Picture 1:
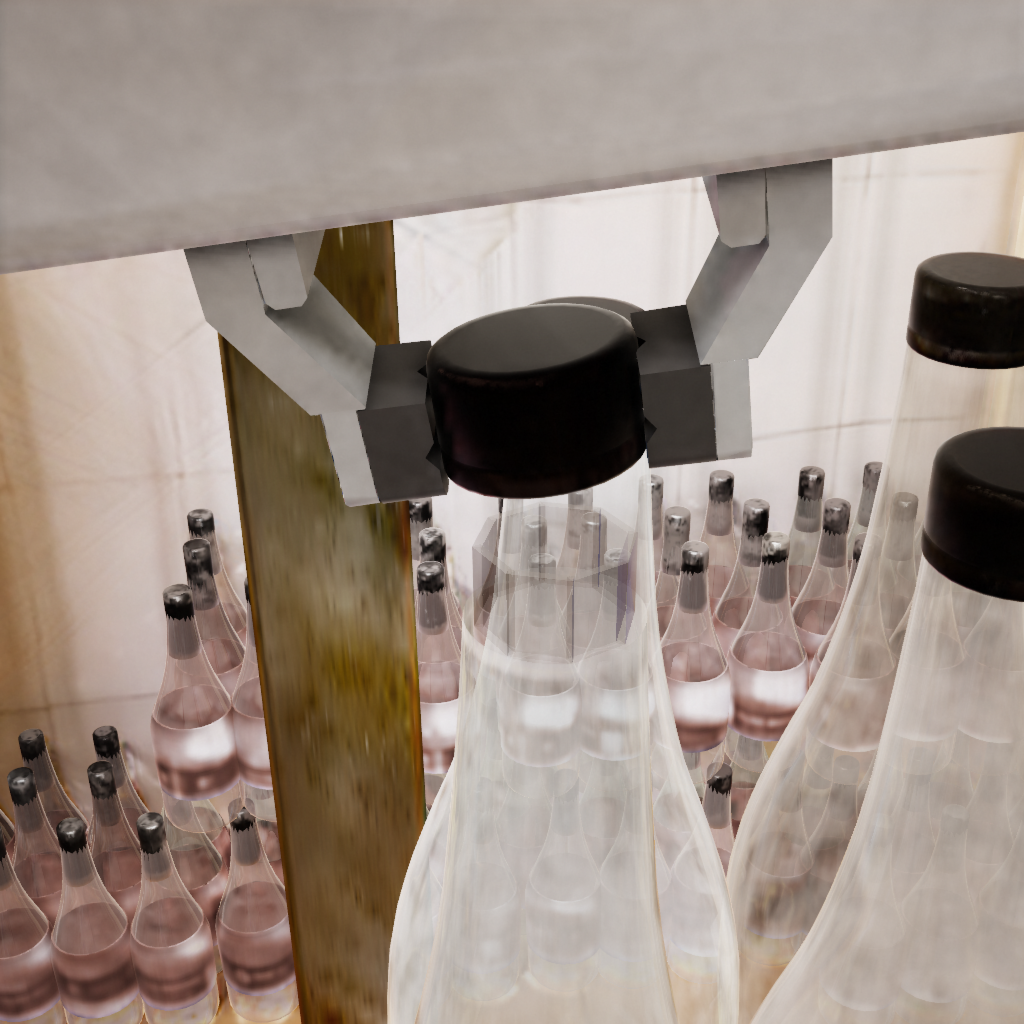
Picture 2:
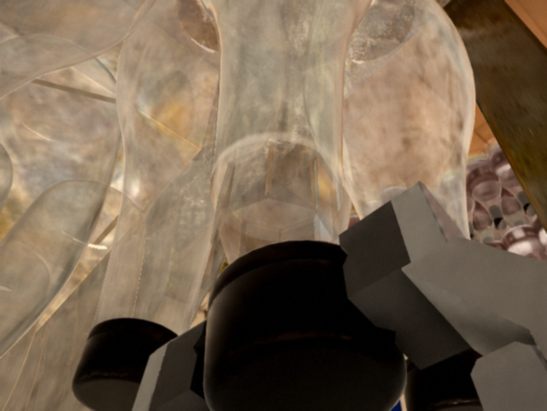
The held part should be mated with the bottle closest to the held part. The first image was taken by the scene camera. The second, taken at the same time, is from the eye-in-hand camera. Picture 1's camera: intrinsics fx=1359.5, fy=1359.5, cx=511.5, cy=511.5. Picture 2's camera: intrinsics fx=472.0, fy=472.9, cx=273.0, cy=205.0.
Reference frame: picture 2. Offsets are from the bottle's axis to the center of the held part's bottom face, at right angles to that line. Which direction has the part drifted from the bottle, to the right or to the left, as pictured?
It has drifted to the right.

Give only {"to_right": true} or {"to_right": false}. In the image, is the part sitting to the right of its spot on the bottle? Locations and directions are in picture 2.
{"to_right": true}

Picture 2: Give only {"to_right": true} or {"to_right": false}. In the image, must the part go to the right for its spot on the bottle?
{"to_right": false}

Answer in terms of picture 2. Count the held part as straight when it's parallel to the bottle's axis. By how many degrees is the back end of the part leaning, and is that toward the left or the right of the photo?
5°, toward the right.

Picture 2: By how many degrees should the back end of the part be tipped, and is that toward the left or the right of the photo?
5°, toward the left.

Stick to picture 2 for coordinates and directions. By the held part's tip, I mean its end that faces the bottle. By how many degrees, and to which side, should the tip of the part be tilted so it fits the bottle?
5° to the right

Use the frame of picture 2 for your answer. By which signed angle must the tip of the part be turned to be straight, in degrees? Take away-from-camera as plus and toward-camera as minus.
-5°

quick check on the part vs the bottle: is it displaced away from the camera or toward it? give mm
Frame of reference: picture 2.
away from the camera, 2 mm

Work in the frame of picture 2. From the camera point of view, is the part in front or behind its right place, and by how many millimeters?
Behind, 2 mm

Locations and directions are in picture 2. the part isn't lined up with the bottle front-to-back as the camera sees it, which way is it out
back, away from the camera
